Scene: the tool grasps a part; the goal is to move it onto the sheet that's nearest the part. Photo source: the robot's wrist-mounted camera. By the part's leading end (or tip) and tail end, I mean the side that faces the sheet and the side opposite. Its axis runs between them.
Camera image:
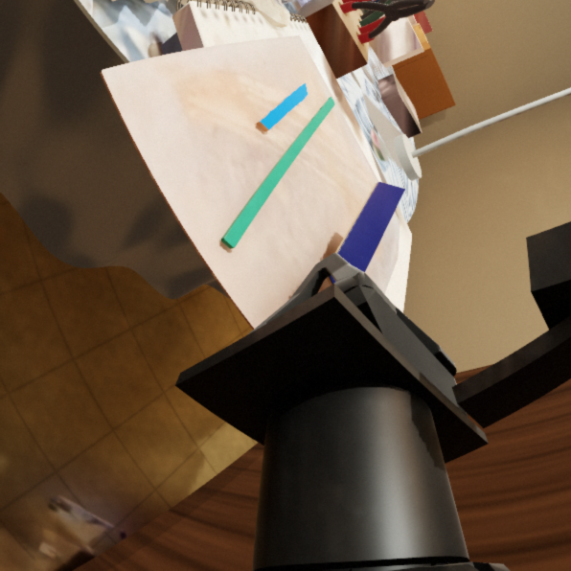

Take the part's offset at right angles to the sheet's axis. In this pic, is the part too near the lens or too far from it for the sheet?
Too near

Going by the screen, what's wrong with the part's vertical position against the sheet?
It's low

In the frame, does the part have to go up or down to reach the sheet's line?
It has to go up in the frame.

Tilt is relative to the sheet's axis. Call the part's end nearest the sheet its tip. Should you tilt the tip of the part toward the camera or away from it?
toward

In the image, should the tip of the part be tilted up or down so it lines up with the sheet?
up
